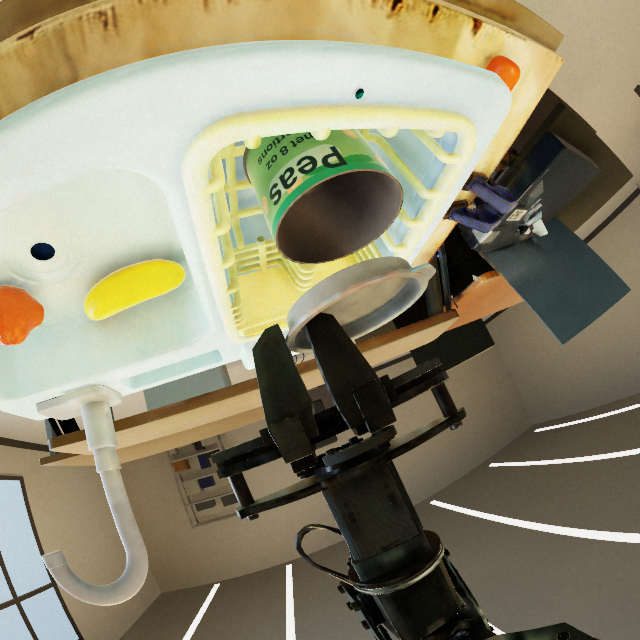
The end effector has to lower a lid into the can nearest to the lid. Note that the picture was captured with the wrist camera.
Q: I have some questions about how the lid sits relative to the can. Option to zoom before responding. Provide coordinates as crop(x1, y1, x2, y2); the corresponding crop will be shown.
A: crop(200, 140, 460, 400)
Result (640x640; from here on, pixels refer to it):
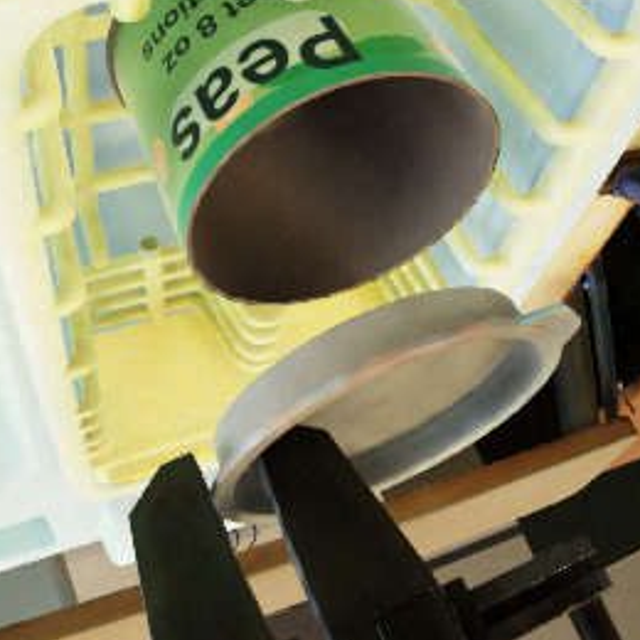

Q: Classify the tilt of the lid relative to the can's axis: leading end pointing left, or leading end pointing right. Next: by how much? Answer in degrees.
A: Left, 1°
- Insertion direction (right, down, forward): [-0.37, -0.87, 0.34]
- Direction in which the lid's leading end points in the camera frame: [-0.39, -0.86, 0.33]

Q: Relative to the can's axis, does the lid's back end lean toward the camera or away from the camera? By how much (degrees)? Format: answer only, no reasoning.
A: Away, 1°
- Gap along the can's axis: 32.2 mm
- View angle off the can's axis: 56°

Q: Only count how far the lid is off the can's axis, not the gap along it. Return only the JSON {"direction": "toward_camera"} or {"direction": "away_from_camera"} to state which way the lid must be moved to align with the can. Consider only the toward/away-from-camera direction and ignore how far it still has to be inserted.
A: {"direction": "toward_camera"}

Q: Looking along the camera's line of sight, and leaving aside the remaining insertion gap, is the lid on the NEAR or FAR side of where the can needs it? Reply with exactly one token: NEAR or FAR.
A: FAR
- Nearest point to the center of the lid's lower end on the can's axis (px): (426, 344)
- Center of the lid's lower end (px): (369, 387)
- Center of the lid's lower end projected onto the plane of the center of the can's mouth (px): (301, 247)
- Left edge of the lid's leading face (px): (224, 462)
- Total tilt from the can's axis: 1°
